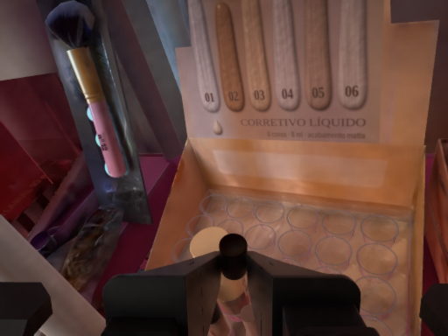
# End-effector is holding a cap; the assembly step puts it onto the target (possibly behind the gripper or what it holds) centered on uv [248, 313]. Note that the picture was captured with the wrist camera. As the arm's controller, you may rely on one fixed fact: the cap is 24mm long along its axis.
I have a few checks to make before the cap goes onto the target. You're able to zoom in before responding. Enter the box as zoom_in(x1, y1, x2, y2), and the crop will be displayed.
zoom_in(170, 206, 300, 336)
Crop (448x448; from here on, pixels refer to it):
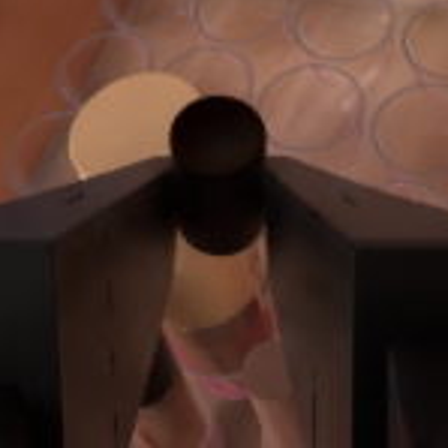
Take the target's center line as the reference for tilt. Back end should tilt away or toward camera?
away
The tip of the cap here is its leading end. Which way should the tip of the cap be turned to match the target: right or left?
Right
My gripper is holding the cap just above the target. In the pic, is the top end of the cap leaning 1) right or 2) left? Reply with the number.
1
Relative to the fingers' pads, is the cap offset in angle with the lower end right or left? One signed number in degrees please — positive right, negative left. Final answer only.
0
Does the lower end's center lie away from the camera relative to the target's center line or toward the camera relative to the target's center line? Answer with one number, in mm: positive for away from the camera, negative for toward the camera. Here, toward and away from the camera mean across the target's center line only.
8.0
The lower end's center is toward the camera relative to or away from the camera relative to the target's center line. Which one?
away
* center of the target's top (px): [271, 369]
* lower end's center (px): [221, 217]
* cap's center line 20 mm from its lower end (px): [217, 145]
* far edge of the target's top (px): [260, 342]
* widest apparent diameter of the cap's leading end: 89 px
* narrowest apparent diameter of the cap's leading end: 80 px
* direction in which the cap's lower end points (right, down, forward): [0.05, 0.75, 0.66]
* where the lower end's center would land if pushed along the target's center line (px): [265, 326]
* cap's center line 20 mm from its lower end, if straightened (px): [190, 141]
